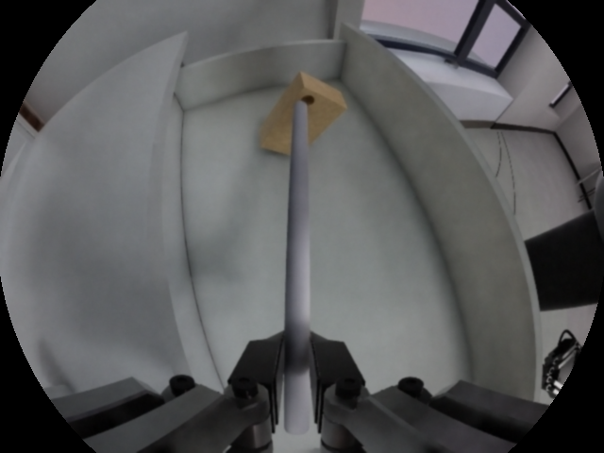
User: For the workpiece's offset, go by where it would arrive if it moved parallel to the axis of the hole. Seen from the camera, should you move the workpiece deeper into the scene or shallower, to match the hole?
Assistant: Deeper

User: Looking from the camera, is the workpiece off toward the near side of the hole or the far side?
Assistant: Near side

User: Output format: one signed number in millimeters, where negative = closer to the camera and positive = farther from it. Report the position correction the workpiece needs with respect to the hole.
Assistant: 5

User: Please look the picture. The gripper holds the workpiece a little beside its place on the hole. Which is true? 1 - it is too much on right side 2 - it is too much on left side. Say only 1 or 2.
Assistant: 2

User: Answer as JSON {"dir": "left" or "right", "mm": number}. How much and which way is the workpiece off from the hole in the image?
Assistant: {"dir": "left", "mm": 7}

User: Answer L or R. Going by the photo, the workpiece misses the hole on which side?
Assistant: L

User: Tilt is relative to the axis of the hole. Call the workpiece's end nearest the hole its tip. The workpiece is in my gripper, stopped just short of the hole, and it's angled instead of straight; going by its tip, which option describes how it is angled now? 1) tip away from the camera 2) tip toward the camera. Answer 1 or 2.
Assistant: 1

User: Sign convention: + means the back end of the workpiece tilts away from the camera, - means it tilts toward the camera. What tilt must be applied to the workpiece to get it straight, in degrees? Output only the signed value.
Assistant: +9.0

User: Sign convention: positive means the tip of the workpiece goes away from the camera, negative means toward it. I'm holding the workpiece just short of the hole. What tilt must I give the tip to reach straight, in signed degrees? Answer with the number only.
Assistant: -9.0

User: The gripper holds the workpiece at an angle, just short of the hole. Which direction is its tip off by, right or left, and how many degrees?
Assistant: Right, 5.8 degrees
